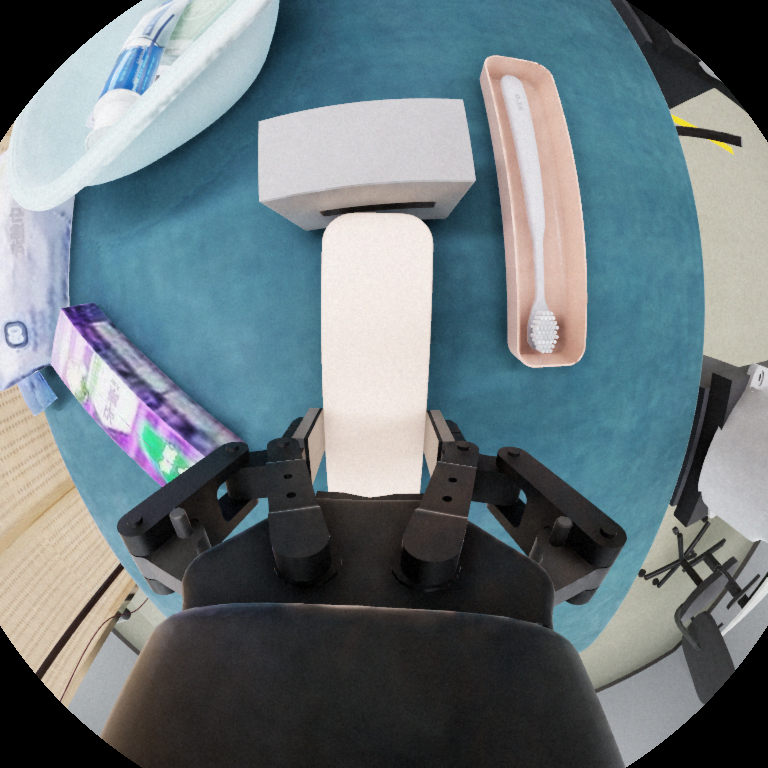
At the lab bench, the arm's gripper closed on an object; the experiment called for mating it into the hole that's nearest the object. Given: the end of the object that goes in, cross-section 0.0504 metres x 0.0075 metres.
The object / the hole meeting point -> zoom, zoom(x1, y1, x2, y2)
zoom(160, 130, 570, 540)
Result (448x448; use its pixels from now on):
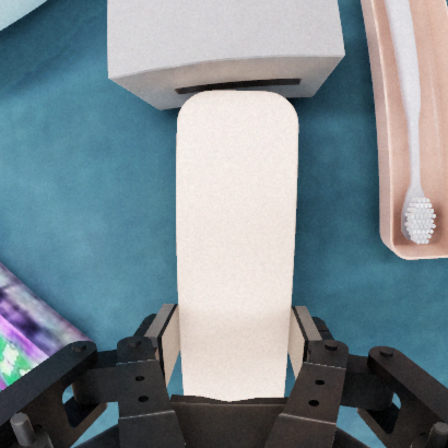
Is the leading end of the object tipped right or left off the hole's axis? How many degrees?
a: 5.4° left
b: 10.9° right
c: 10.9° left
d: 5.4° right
d
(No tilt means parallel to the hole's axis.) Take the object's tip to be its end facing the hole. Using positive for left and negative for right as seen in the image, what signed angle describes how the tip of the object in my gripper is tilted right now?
-5.4°
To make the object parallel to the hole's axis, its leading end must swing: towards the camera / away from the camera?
towards
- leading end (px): (238, 92)
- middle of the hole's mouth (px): (238, 84)
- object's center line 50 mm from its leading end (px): (236, 207)
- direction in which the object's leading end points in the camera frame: [0.02, -0.96, -0.26]
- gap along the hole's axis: 4.2 mm
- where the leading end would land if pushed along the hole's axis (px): (237, 82)
